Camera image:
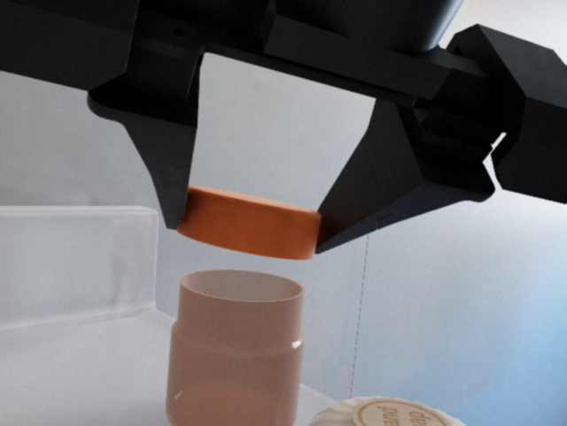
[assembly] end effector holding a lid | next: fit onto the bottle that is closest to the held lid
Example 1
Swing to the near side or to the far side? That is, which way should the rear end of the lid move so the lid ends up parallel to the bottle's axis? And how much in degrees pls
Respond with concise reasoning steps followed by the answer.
If it were straight, the lid would be seen about 80° from end-on
It's seen about 83° from end-on
Its rear end leans 83 - 80 = 3° to the far side, so its leading end points to the near side
Answer: near side, 3 degrees

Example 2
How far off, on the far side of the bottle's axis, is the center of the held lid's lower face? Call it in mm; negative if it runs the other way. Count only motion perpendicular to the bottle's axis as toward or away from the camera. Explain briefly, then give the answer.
Leading end at (245, 242), bottle at (242, 283)
Gap along the axis ≈ 15.1 mm
Pushed straight on, it lands at (242, 279)
Its miss has a component of 4.5 px to the far side
Scale that way ≈ 0.61 px/mm
Offset = 4.5 / 0.61 = 7.4 mm
Answer: 7.4

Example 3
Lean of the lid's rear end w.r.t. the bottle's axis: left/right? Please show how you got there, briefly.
Leading end at (245, 242)
10 mm back along its center line: (250, 218)
If it were straight, that would be at (247, 218)
The difference has a component of 2.8 px right
At about 2.5 px/mm, that's 2.8 / 2.5 = 1.1 mm
Its rear end leans asin(1.1 / 10) = 6° that way, so its leading end points left
Answer: right
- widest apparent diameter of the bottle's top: 124 px
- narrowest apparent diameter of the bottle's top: 31 px
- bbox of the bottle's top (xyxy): [180, 269, 304, 302]
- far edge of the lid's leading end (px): (245, 234)
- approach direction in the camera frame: [-0.10, 0.99, 0.11]
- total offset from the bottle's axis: 7.3 mm
